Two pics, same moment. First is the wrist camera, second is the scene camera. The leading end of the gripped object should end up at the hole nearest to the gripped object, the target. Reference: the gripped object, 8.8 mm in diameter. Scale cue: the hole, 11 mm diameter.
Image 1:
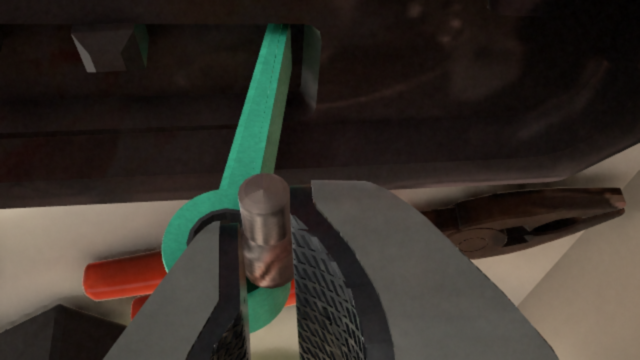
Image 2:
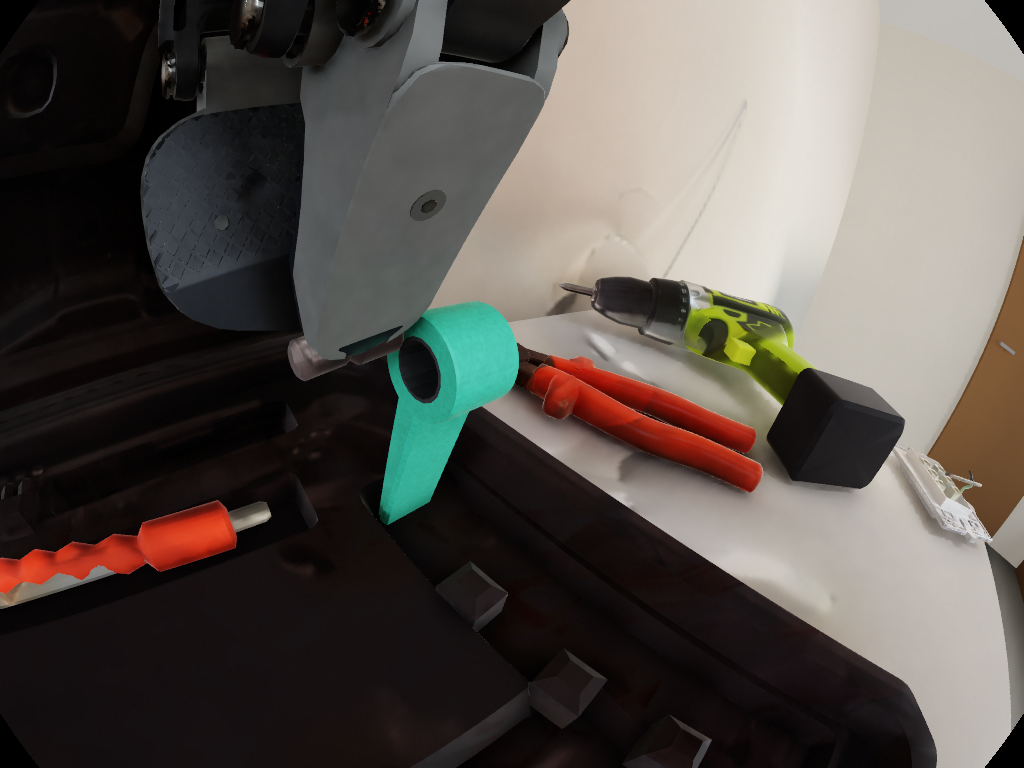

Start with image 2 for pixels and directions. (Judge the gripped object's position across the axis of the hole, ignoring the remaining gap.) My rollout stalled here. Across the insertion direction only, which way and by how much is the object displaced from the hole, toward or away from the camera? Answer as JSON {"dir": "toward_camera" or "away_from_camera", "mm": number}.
{"dir": "away_from_camera", "mm": 3}
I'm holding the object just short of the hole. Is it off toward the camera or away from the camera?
It's off away from the camera.
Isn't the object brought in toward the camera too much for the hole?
No
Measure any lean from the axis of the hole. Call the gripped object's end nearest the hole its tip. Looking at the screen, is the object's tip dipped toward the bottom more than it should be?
No
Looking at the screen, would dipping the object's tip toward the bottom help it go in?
Yes
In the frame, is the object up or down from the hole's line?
It's up from the line in the frame.
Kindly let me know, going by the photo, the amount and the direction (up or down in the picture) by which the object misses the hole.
Up, 9 mm
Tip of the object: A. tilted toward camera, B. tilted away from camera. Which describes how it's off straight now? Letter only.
A
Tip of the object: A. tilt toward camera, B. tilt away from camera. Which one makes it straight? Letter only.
B
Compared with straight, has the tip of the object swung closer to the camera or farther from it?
closer
